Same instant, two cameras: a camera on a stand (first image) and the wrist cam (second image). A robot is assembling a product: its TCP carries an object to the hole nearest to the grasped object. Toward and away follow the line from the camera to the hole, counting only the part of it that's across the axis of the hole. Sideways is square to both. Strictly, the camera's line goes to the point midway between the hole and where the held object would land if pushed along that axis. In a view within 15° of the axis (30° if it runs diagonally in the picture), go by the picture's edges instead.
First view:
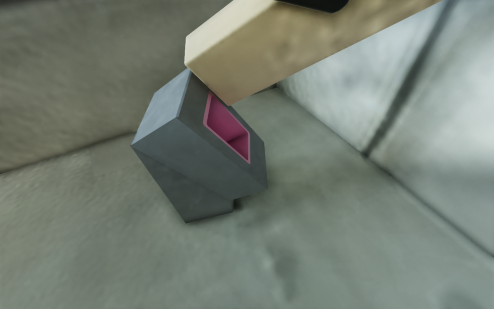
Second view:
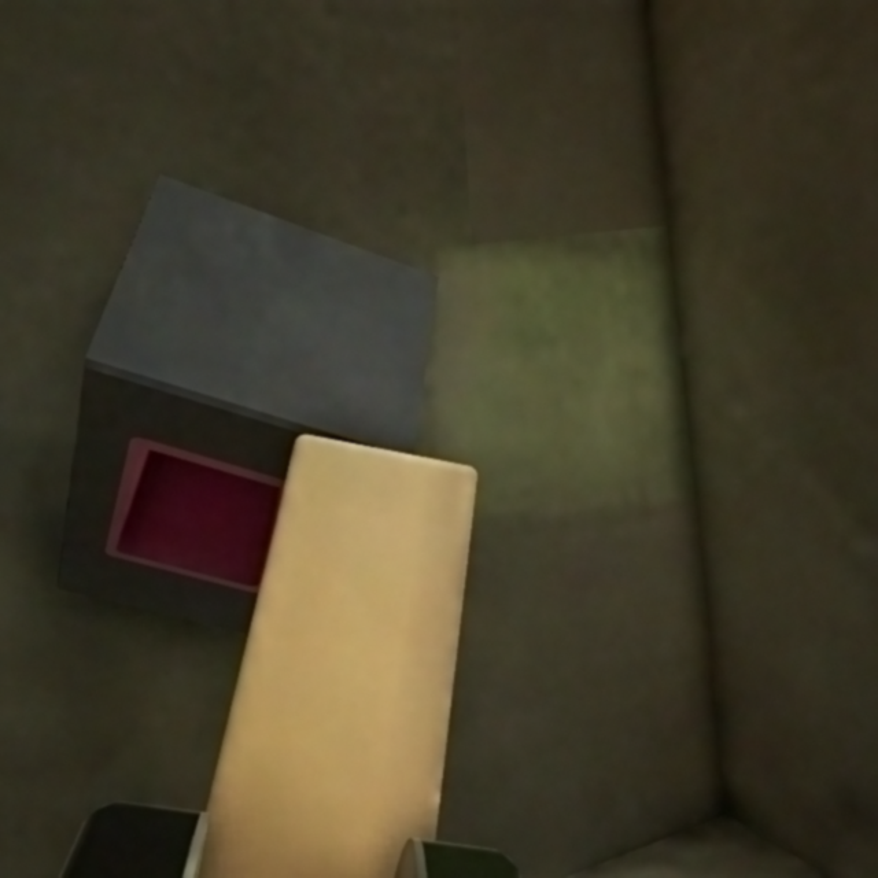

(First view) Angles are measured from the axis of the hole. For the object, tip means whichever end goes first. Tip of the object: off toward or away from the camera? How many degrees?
Toward, 2°

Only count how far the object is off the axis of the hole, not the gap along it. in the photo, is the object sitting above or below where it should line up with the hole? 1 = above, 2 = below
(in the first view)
1

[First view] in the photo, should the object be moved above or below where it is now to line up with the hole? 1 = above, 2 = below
2

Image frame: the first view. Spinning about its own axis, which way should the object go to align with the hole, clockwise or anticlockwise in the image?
It should go clockwise.
